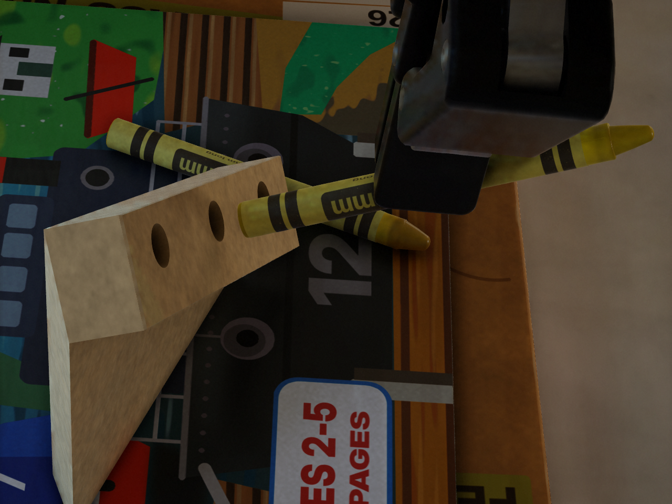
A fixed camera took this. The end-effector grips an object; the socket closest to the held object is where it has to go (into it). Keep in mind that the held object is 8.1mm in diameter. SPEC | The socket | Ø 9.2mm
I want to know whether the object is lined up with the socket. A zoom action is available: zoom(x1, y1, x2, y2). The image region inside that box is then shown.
zoom(170, 140, 400, 370)
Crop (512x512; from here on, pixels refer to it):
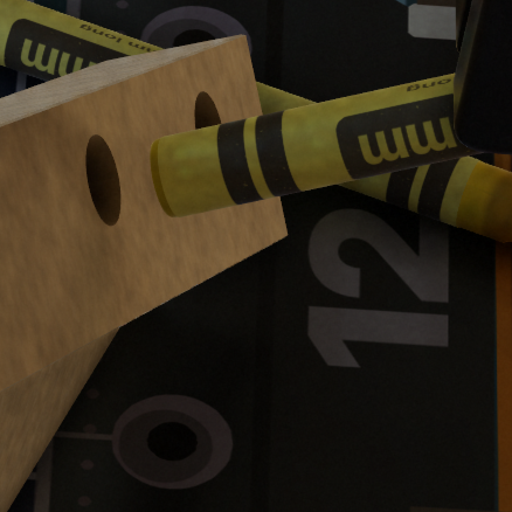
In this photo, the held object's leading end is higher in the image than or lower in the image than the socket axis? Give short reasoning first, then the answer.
Leading end at (162, 179), socket at (103, 180)
Gap along the axis ≈ 6.0 mm
Pushed straight in, it lands at (105, 189)
Its miss has a component of 9.5 px toward the bottom of the picture
Scale that way ≈ 10.11 px/mm
Offset = 9.5 / 10.11 = 0.9 mm
So: Lower
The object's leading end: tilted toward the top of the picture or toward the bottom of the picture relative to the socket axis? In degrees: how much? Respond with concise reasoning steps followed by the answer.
Leading end at (162, 179)
20 mm back along its center line: (355, 137)
If it were straight, that would be at (353, 143)
The difference has a component of 5.7 px toward the top of the picture
At about 10.27 px/mm, that's 5.7 / 10.27 = 0.6 mm
Its tail end leans asin(0.6 / 20) = 2° that way, so its leading end points toward the bottom of the picture
So: Down, 2°
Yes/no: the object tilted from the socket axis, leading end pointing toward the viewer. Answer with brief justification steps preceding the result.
Leading end at (162, 179)
20 mm back along its center line: (355, 137)
If it were straight, that would be at (353, 143)
The difference has a component of 3.4 px away from the viewer
At about 2.88 px/mm, that's 3.4 / 2.88 = 1.2 mm
Its tail end leans asin(1.2 / 20) = 3° that way, so its leading end points toward the viewer
So: Yes
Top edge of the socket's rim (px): (94, 134)
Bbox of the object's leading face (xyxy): [148, 138, 175, 219]
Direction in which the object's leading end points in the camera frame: [-0.95, 0.20, 0.22]
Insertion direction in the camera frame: [-0.94, 0.17, 0.28]
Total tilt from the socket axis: 4°
